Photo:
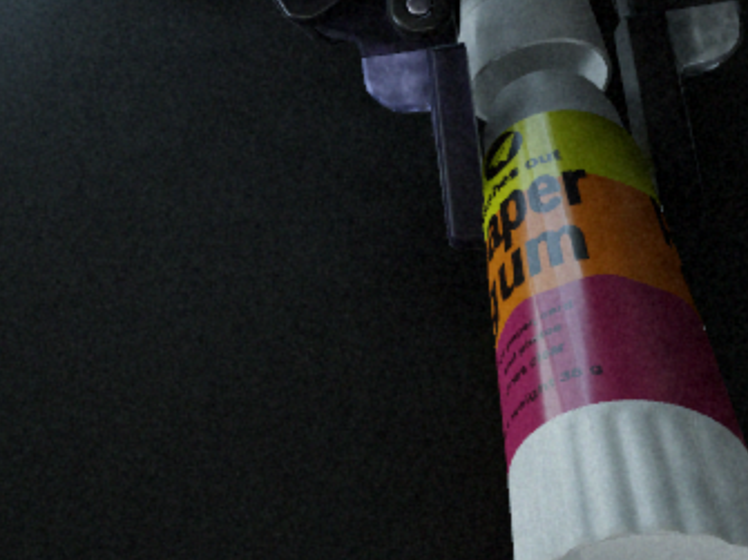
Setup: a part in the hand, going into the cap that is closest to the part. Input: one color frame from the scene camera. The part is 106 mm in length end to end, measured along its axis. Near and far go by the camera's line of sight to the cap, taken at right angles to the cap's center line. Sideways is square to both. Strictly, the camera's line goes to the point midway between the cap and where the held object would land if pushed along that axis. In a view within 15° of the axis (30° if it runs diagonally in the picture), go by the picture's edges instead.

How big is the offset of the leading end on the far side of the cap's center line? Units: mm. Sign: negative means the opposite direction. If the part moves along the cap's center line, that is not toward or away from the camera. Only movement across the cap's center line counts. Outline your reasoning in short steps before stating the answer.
Leading end at (548, 120), cap at (539, 85)
Gap along the axis ≈ 9.6 mm
Pushed straight in, it lands at (537, 84)
Its miss has a component of 1.4 px nearer to the camera
Scale that way ≈ 2.84 px/mm
Offset = 1.4 / 2.84 = 0.5 mm
=> -0.5
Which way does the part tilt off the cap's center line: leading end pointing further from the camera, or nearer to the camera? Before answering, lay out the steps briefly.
If it were straight, the part would be seen about 55° from end-on
It's seen about 32° from end-on
Its tail end leans 55 - 32 = 23° nearer to the camera, so its leading end points further from the camera
=> Further
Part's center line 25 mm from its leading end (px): (564, 192)
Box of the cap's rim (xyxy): [473, 41, 607, 125]
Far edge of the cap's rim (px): (550, 122)
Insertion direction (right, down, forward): [-0.04, -0.78, 0.63]
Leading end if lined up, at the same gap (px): (549, 121)
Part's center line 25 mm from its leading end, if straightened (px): (579, 225)
